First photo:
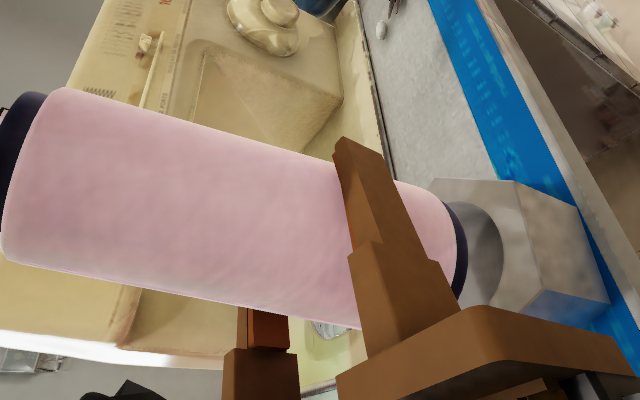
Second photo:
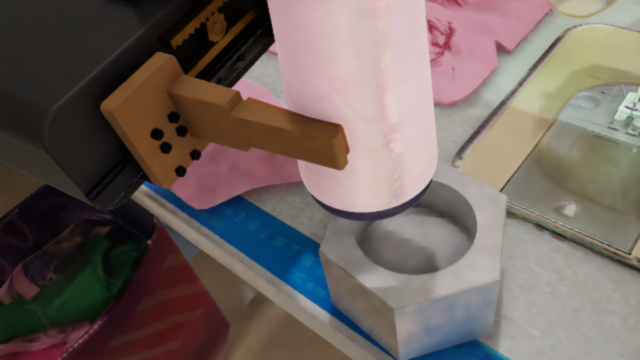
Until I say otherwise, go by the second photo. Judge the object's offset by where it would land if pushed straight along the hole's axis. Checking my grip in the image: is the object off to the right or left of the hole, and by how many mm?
Left, 15.4 mm
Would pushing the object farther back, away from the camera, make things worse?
No
